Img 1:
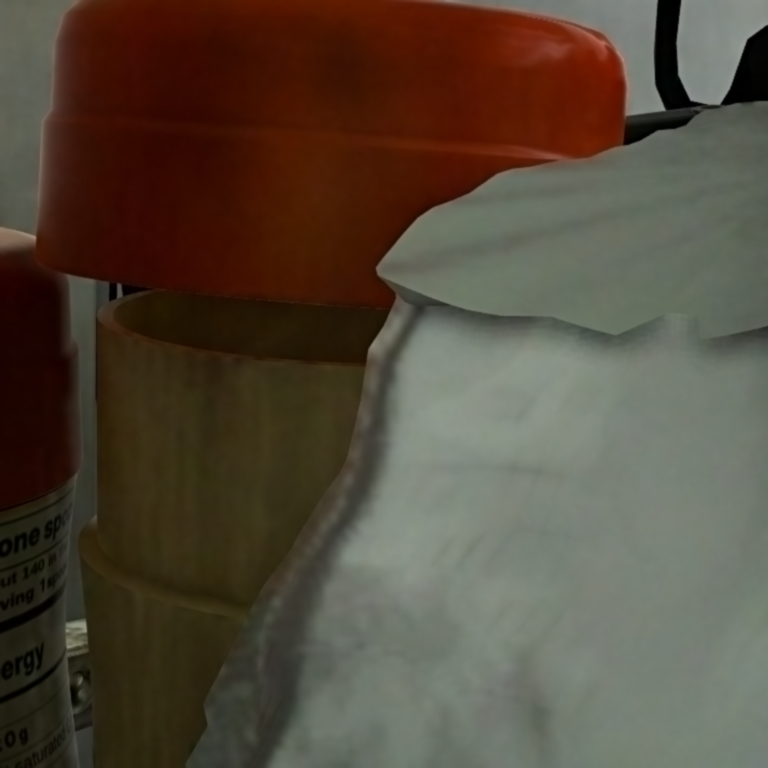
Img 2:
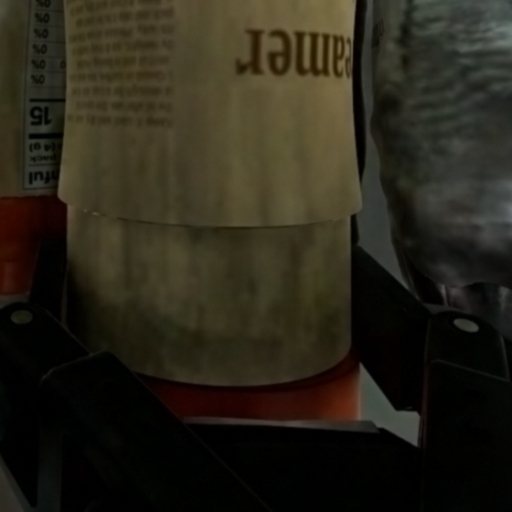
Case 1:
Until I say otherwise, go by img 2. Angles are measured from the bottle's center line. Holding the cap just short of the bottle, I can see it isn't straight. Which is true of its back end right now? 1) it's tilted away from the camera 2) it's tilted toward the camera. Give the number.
2
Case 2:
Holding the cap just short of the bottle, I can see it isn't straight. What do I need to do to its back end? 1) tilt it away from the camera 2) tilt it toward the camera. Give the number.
1
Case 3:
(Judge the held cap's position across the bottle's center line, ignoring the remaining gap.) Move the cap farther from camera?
No
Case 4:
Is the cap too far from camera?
Yes
